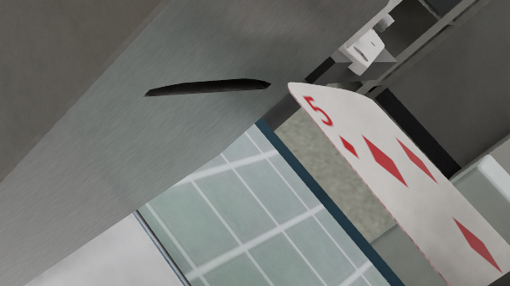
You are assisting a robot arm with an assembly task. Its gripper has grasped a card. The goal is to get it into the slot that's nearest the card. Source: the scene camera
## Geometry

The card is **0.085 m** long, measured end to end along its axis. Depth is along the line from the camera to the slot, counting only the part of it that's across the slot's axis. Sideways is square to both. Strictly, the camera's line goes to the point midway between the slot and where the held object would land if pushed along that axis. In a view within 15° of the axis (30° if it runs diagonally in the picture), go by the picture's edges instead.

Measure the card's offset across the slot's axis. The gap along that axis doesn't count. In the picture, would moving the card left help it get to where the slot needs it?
Yes

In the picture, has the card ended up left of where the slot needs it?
No

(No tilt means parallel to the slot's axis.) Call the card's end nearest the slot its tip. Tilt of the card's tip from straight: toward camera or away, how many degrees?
Away, 6.9°

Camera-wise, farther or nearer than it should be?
Farther
